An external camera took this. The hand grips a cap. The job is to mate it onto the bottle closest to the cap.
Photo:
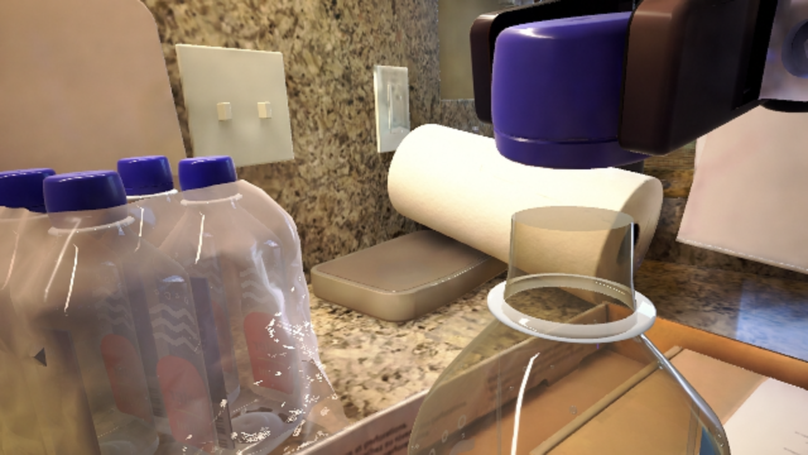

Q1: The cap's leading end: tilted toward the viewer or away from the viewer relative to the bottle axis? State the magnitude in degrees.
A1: away, 11.4°

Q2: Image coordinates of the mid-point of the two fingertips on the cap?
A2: x=546, y=77

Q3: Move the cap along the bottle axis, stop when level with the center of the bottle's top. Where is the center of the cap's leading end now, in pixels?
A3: x=572, y=219

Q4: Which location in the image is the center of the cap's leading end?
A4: x=575, y=145

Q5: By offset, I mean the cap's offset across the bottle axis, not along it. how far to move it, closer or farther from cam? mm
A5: farther, 2.7 mm

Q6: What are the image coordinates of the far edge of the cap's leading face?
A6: x=575, y=126

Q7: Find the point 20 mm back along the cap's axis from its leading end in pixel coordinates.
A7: x=580, y=30

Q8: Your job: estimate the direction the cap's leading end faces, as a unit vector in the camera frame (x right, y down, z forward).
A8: [0.11, 0.90, 0.42]

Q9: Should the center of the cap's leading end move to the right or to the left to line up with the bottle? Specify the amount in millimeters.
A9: left, 0.5 mm
